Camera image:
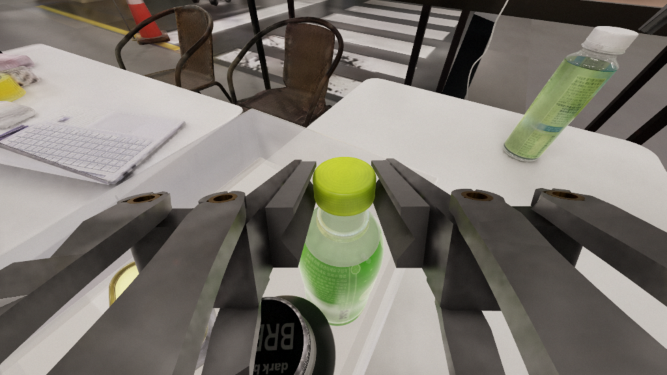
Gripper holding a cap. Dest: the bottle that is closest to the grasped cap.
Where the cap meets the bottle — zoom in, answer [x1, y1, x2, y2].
[310, 160, 410, 260]
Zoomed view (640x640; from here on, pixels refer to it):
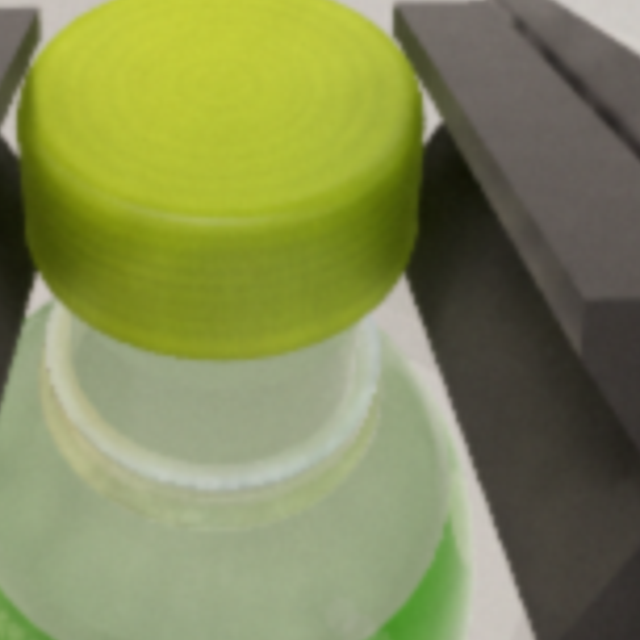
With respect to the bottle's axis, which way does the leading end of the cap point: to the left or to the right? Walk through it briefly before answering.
Leading end at [219, 213]
10 mm back along its center line: [219, 115]
If it were straight, that would be at [227, 125]
The difference has a component of 8.6 px to the left
At about 13.59 px/mm, that's 8.6 / 13.59 = 0.6 mm
Its top leans asin(0.6 / 10) = 3° that way, so its leading end points to the right
Answer: right
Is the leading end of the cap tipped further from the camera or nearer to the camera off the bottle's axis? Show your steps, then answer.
Leading end at [219, 213]
10 mm back along its center line: [219, 115]
If it were straight, that would be at [227, 125]
The difference has a component of 9.5 px further from the camera
At about 9.71 px/mm, that's 9.5 / 9.71 = 1.0 mm
Its top leans asin(1.0 / 10) = 6° that way, so its leading end points nearer to the camera
Answer: nearer
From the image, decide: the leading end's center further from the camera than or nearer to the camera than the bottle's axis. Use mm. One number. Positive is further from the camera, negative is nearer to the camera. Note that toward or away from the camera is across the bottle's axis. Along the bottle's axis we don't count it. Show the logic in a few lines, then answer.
Leading end at [219, 213], bottle at [219, 262]
Gap along the axis ≈ 9.4 mm
Pushed straight on, it lands at [213, 287]
Its miss has a component of 25.2 px nearer to the camera
Scale that way ≈ 9.37 px/mm
Offset = 25.2 / 9.37 = 2.7 mm
Answer: -2.7
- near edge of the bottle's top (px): [208, 390]
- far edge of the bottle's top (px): [228, 151]
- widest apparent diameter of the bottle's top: 304 px
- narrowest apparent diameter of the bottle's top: 235 px
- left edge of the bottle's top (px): [67, 249]
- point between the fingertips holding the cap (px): [216, 118]
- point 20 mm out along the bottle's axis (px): [233, 94]
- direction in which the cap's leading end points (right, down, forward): [0.04, 0.74, 0.67]
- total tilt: 7 degrees
